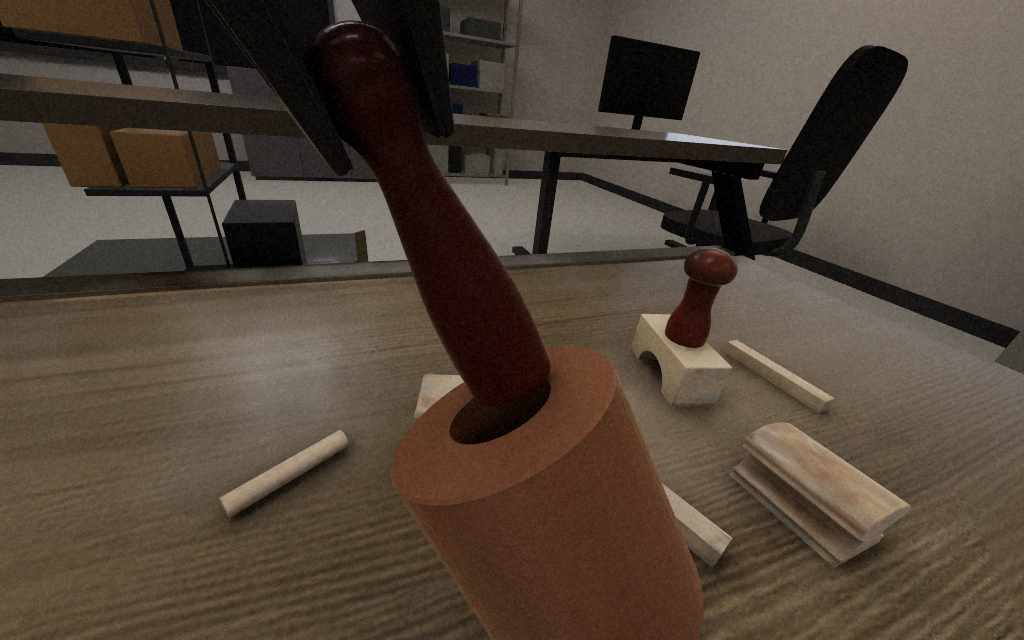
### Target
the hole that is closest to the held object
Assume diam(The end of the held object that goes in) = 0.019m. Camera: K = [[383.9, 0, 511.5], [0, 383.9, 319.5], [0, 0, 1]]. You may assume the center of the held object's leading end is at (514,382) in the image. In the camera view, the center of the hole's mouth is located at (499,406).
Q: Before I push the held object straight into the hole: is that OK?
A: Not yet. Move the held object 5 mm left and 4 mm closer to the camera. Then slide it straight in.

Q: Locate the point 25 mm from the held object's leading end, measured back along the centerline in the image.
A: (462,278)

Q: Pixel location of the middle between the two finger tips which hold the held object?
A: (386,150)

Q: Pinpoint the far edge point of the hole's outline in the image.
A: (491,386)

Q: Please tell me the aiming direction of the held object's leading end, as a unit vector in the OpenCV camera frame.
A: [0.42, 0.87, 0.25]

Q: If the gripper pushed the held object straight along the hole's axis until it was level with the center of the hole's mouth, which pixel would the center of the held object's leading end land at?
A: (517,388)

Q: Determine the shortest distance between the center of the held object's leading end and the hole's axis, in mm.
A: 6

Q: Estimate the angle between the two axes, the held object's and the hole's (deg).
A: 0
